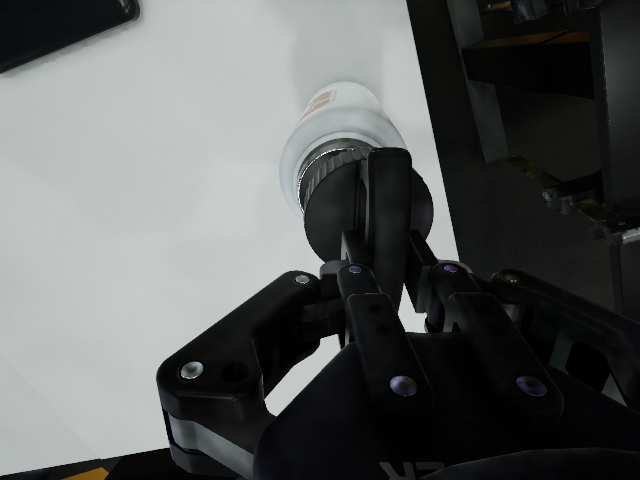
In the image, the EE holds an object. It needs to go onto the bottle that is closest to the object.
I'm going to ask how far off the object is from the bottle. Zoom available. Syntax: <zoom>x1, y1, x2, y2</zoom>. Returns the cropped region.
<zoom>240, 50, 510, 320</zoom>
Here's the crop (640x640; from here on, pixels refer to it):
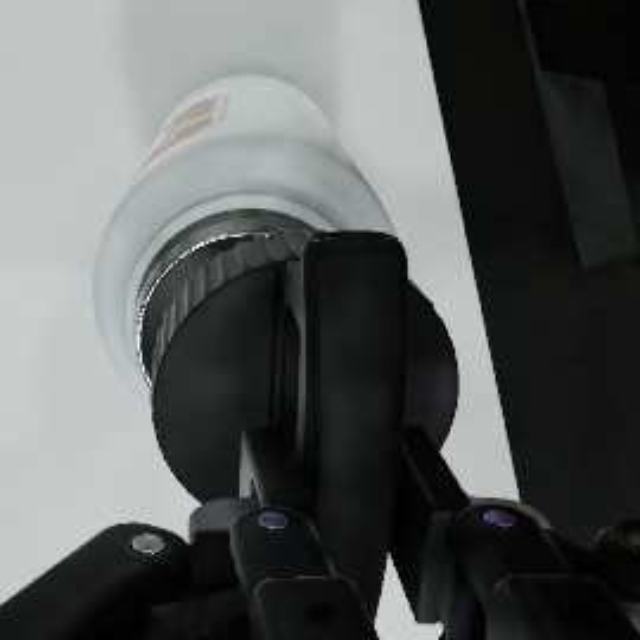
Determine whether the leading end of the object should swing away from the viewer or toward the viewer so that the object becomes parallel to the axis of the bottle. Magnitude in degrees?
Away, 2°
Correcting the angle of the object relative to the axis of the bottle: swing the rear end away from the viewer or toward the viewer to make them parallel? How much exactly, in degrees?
Toward, 2°
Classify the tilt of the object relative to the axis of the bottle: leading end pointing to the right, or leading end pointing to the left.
Left
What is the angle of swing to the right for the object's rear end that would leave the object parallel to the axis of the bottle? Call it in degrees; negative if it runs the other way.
-6
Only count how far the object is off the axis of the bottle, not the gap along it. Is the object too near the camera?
No
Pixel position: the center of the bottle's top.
x=247, y=343
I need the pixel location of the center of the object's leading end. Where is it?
x=291, y=366
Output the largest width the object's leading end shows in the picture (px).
282 px
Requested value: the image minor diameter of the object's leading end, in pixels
252 px
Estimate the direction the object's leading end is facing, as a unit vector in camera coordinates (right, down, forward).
[-0.04, -0.49, 0.87]
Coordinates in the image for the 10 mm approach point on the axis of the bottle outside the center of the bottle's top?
x=247, y=358
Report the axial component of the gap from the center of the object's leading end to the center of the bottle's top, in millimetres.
9.2 mm
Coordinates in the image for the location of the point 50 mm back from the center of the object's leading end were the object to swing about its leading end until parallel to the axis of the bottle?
x=303, y=464
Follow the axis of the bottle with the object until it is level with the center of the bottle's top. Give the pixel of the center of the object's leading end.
x=290, y=353
